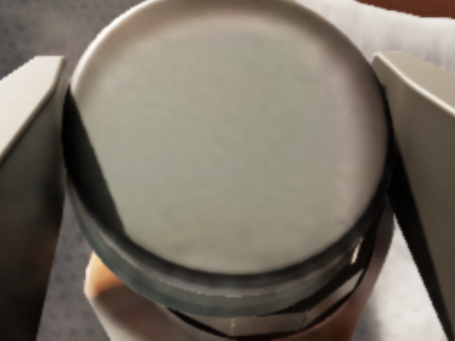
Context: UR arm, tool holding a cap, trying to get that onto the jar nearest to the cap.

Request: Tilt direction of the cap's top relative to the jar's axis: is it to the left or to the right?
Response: right
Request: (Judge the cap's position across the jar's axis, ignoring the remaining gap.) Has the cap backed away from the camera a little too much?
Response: Yes
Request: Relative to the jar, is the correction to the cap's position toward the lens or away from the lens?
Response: Toward the lens
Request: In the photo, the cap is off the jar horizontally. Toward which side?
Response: The left side
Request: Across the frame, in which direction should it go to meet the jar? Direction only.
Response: right
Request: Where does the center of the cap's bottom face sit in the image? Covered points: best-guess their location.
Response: (220, 159)
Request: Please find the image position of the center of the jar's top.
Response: (251, 183)
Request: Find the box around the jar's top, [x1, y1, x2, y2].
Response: [122, 71, 383, 319]
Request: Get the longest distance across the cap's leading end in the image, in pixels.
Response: 311 px
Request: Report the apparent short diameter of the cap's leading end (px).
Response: 286 px
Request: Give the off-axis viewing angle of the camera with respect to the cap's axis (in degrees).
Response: 25°
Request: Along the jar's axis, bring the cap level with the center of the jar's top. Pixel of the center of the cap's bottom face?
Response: (220, 165)
